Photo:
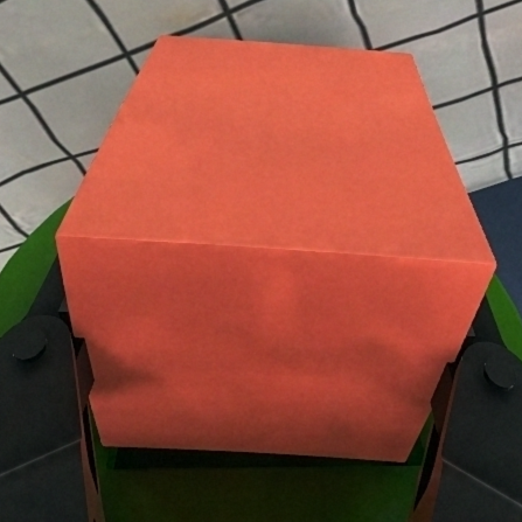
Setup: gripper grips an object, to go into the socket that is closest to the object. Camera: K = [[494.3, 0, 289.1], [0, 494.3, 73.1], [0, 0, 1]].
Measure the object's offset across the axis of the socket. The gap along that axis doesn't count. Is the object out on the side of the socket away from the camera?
No
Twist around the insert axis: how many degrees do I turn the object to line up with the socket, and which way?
4°, counterclockwise
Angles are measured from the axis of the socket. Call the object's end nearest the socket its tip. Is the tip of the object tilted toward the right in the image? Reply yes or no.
yes
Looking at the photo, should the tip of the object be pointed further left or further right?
It should be pointed further left.
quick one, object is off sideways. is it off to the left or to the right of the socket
to the left
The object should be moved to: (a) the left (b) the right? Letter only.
b
